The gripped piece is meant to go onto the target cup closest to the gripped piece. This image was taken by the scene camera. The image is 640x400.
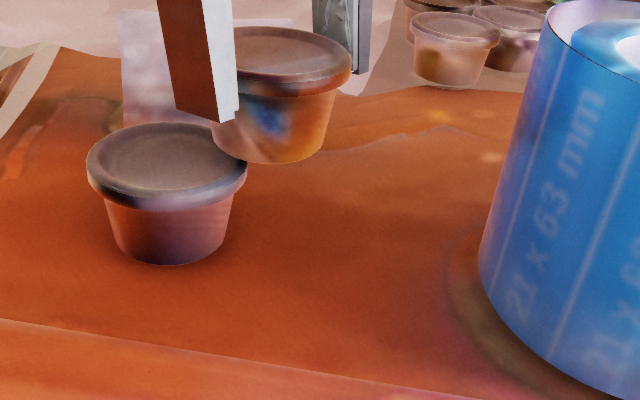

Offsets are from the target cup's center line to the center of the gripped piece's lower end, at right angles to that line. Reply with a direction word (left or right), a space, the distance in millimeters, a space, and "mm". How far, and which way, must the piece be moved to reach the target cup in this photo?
left 26.2 mm
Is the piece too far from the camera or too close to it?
Too far from the camera, by 7.3 mm.
